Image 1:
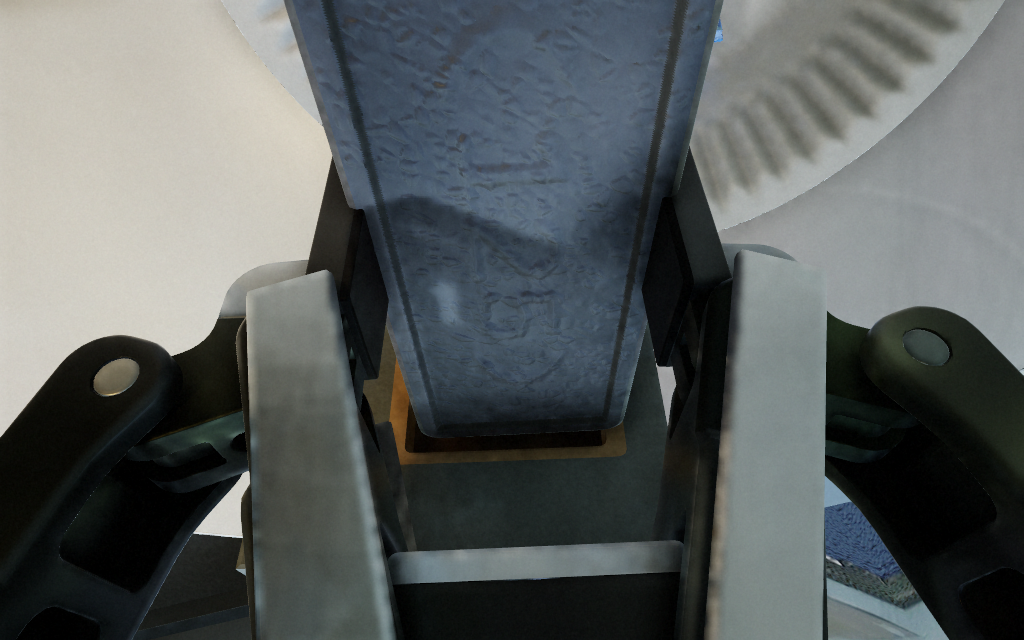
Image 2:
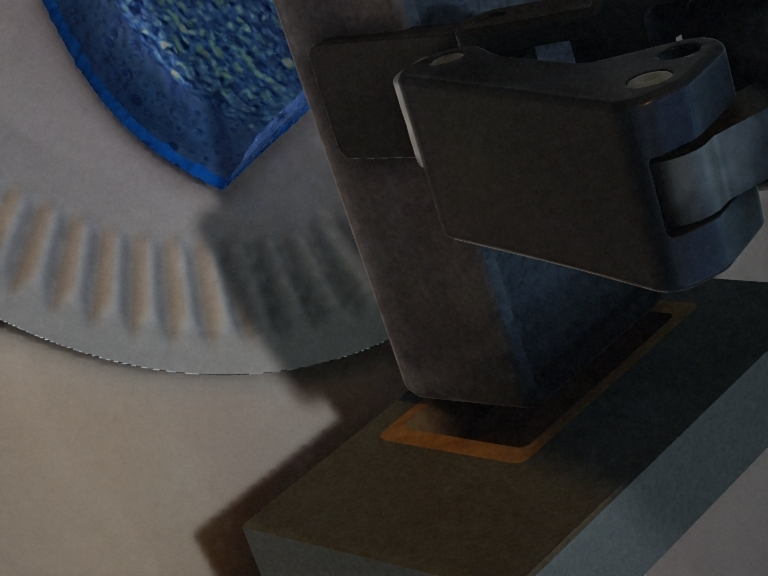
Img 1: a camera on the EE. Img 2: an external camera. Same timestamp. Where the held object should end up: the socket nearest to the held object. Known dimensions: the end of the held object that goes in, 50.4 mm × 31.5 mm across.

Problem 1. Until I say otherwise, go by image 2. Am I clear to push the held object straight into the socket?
No. Move the held object 0.0017 m left and 0.0040 m toward the camera. Then slide it straight in.
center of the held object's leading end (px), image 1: [519, 383]
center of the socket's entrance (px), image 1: [504, 393]
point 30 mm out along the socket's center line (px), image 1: [496, 328]
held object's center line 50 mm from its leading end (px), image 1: [514, 252]
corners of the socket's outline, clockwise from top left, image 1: [413, 347], [594, 339], [607, 445], [404, 453]
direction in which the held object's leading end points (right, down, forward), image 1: [0.03, 0.61, 0.79]
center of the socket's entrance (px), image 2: [540, 370]
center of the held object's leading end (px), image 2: [542, 350]
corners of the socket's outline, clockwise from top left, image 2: [400, 427], [552, 302], [676, 313], [525, 448]
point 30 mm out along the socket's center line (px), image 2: [498, 236]
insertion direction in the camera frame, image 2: [0.30, 0.88, 0.38]
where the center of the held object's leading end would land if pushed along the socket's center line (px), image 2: [545, 359]
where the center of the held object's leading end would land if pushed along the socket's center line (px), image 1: [519, 387]

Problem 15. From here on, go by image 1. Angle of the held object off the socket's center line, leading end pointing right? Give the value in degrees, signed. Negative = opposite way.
-1

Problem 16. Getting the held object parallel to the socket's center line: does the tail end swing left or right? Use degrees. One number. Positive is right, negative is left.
-1
